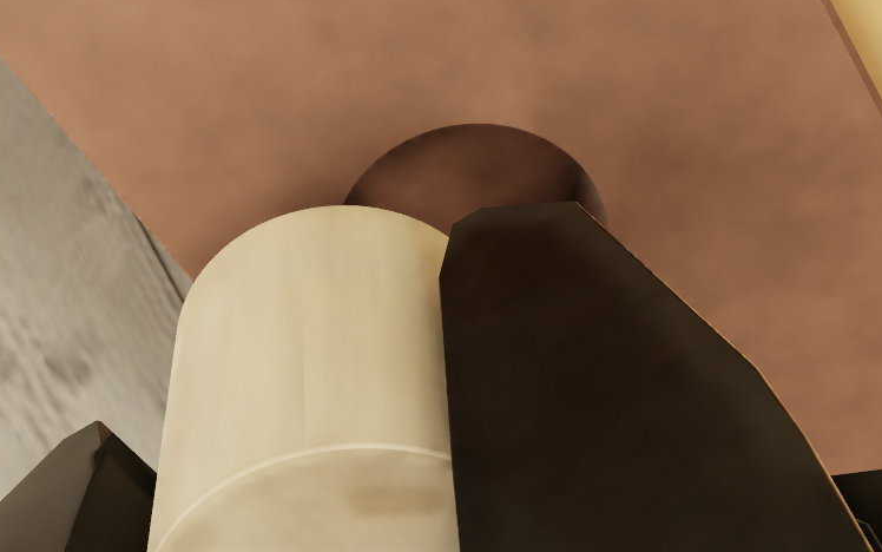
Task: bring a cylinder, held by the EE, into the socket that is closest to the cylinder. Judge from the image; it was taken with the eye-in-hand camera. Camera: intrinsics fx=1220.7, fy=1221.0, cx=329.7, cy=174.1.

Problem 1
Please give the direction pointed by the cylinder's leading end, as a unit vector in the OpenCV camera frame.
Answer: [-0.03, -0.47, 0.88]
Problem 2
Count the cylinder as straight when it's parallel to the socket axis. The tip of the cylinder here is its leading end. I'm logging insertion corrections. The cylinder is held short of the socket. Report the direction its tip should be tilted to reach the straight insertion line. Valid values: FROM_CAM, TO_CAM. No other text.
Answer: FROM_CAM
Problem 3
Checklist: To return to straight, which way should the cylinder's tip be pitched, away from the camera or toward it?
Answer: The tip should be pitched 2° away from the camera.
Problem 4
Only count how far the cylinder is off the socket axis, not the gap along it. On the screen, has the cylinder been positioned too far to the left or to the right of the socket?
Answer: It has been positioned too far to the left.
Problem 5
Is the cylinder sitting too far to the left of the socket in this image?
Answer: Yes
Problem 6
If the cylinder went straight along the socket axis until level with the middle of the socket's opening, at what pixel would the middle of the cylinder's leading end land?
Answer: (337,214)
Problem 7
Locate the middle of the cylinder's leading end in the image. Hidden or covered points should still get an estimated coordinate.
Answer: (340,344)
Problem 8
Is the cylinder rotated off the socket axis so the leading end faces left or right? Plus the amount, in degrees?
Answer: left, 1°
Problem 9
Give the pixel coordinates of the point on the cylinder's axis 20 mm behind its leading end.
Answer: (351,506)
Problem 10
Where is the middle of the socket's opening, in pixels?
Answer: (470,249)
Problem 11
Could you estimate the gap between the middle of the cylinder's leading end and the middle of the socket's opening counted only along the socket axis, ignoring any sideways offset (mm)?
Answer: 24 mm
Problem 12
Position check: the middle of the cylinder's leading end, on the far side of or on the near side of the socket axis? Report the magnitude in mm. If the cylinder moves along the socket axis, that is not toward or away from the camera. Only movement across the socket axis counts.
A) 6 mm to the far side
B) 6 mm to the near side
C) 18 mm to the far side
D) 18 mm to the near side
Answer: B
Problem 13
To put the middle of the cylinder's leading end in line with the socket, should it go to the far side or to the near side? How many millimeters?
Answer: far side, 6 mm
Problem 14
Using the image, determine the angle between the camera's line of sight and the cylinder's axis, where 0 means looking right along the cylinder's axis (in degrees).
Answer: 36°
